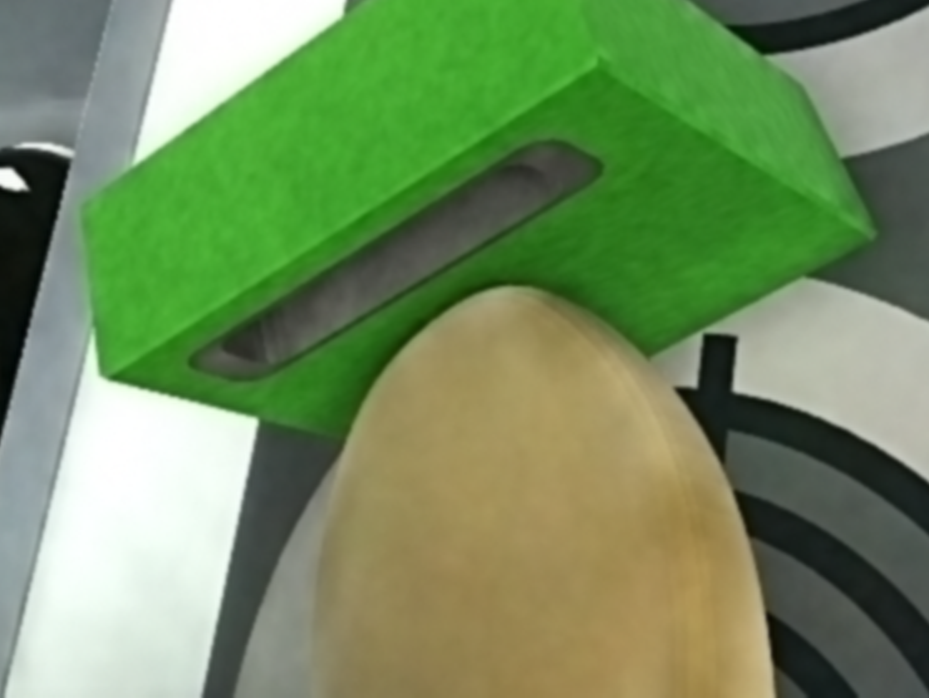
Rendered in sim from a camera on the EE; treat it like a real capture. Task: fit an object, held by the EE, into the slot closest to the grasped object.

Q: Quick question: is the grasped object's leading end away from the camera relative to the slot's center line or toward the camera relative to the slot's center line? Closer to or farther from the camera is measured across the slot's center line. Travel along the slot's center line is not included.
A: away
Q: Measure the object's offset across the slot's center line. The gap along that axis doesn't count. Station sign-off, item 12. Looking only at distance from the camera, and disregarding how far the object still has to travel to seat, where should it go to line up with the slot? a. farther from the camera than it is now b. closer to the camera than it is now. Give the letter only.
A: b
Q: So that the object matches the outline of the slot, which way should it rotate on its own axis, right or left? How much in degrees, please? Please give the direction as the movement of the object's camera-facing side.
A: right, 7°
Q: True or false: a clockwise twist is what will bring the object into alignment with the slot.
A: True
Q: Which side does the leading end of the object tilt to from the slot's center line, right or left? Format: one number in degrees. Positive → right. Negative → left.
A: 2
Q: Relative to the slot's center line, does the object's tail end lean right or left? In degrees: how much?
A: left, 2°
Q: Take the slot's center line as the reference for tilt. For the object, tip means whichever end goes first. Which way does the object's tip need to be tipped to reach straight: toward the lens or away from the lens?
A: Toward the lens, by 9°.
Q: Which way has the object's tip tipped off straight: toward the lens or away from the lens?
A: Away from the lens, by 9°.
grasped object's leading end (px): (444, 325)
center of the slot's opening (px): (386, 271)
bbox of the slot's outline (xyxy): [209, 157, 574, 367]
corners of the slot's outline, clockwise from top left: (209, 348), (515, 157), (574, 187), (275, 367)
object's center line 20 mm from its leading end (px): (493, 519)
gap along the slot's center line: 0.14 cm
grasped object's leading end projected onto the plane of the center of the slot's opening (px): (440, 312)
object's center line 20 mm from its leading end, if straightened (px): (502, 532)
